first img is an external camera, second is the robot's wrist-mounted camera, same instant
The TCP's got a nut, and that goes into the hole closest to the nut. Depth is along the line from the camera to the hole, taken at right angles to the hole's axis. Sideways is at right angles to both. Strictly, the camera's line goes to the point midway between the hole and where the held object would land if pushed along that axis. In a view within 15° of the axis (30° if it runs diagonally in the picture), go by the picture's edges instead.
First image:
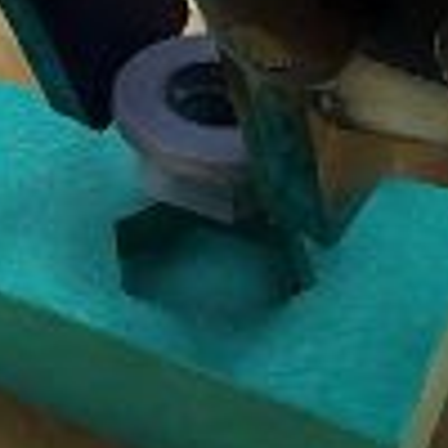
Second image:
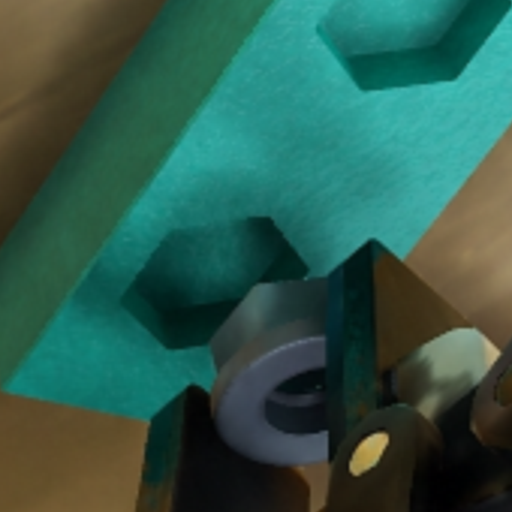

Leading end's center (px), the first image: x=214, y=163
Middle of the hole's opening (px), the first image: x=210, y=253
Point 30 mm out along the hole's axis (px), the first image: x=207, y=54
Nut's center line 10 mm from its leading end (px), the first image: x=216, y=104
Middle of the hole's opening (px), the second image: x=215, y=285
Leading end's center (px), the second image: x=291, y=329
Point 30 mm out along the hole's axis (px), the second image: x=282, y=472
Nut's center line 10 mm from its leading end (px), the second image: x=309, y=391
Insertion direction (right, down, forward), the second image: [-0.30, -0.55, 0.78]
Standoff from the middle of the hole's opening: 7.8 mm
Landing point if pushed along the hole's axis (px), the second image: x=274, y=285
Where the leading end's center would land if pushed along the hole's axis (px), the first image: x=214, y=209
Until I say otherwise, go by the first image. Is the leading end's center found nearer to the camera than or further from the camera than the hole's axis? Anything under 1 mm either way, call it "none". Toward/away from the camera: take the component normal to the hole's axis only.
Further
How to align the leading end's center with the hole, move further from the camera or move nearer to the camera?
Nearer
